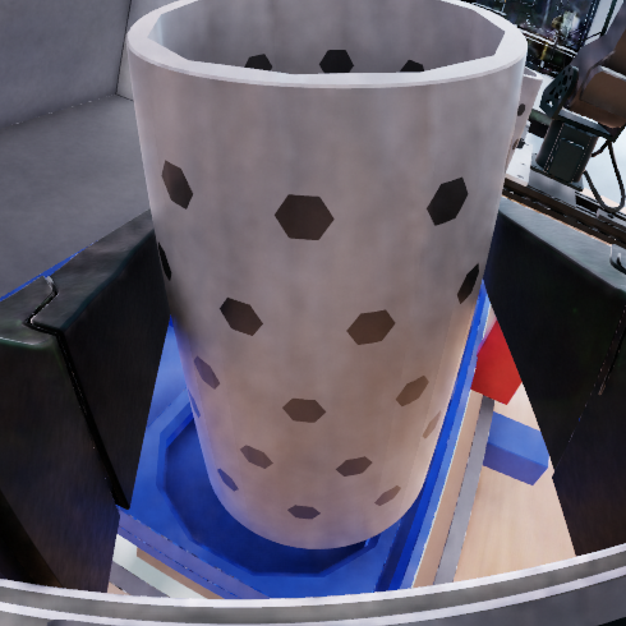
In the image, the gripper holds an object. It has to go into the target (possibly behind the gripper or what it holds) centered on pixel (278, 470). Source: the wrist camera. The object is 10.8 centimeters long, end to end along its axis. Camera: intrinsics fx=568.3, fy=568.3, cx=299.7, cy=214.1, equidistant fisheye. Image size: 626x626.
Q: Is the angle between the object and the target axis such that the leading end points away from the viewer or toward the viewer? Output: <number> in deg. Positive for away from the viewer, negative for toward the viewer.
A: 10.1

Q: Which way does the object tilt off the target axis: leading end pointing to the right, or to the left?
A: Right

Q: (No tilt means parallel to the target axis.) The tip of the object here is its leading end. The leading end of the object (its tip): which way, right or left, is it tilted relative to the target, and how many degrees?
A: Right, 12.2°

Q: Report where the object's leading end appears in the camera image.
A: x=317, y=449

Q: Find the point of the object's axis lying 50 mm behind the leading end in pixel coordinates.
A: x=321, y=312

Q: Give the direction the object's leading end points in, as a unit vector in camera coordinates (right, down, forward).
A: [0.00, 0.83, 0.55]

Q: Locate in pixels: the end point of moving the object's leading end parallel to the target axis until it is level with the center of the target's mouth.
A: x=303, y=477
